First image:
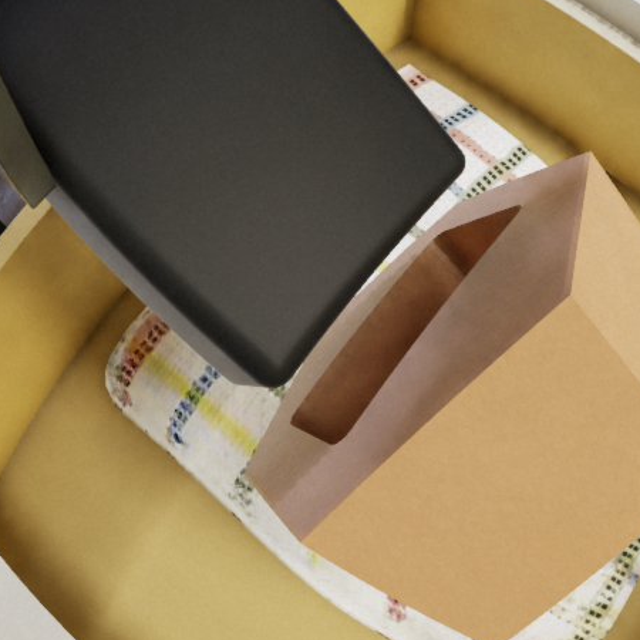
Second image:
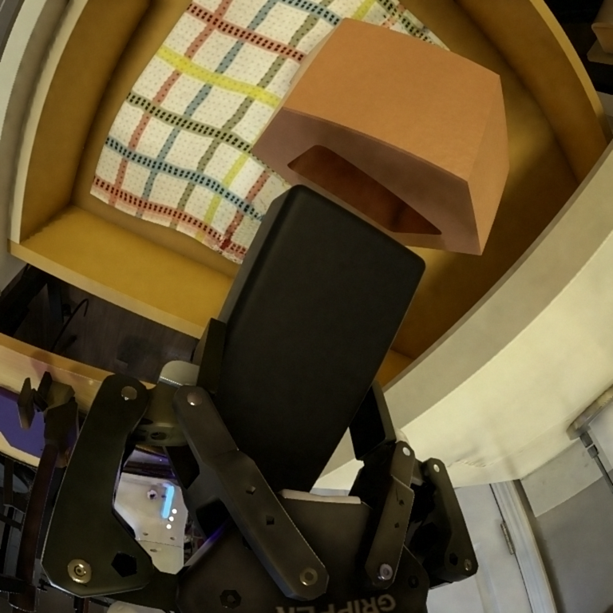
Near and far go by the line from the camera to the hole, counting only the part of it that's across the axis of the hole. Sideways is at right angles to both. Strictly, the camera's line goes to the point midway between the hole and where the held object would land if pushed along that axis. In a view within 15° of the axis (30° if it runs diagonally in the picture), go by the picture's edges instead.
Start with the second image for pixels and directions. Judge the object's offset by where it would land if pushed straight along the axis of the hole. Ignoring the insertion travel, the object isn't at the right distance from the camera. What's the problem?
It's too far from the camera.

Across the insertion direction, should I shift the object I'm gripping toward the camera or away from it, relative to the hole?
I should shift it toward the camera.

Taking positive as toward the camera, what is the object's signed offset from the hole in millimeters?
-2.3 mm
